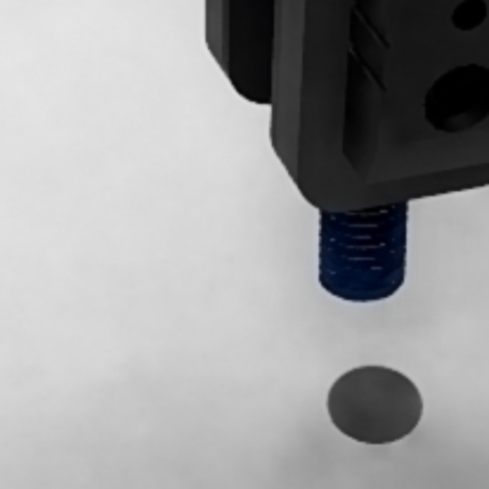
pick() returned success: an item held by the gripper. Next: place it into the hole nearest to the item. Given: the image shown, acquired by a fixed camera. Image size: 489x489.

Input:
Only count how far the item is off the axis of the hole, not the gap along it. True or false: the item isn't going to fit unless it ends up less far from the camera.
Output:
True

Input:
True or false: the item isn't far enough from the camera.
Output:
False

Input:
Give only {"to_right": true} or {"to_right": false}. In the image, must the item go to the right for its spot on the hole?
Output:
{"to_right": true}

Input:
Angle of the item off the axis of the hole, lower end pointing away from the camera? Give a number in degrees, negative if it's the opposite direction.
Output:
-13

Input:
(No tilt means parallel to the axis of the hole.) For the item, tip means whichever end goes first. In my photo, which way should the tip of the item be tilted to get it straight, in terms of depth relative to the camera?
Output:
Away from the camera
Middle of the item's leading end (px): [361, 278]
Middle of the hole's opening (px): [374, 403]
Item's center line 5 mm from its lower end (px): [362, 237]
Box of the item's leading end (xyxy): [318, 252, 405, 305]
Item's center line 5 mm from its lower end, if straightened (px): [362, 246]
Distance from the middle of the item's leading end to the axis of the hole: 6.9 mm
